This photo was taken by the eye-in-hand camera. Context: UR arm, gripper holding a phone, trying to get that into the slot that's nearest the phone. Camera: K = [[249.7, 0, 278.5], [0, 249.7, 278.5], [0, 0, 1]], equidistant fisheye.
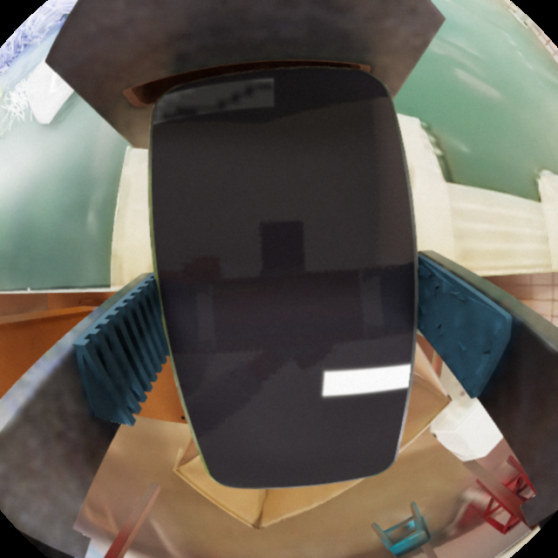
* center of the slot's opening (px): (243, 74)
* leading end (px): (268, 75)
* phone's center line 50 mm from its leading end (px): (282, 213)
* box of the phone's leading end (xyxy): [171, 64, 366, 97]
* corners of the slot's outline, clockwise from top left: (130, 88), (361, 65), (353, 85), (143, 105)
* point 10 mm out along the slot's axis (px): (243, 93)
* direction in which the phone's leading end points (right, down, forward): [-0.09, -0.99, -0.12]
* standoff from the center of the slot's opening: 2.3 mm
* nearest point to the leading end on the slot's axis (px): (243, 78)
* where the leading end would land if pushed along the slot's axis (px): (268, 71)

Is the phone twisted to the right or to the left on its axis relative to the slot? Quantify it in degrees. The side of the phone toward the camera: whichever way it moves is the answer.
left, 2 degrees

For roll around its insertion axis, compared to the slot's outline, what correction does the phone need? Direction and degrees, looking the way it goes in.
Clockwise 2°

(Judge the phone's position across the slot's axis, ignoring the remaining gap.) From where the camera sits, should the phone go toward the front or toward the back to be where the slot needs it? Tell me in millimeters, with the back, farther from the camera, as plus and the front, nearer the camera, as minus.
+1.0 mm

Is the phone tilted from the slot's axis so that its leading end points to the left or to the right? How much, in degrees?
left, 1 degree

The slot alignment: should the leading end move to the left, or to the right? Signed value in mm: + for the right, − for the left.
-8.5

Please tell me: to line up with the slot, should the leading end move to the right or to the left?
left

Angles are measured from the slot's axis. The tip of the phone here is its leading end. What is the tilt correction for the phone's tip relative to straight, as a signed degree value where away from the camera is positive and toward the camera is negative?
+7°

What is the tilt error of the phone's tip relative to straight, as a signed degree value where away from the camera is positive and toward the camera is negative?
-7°
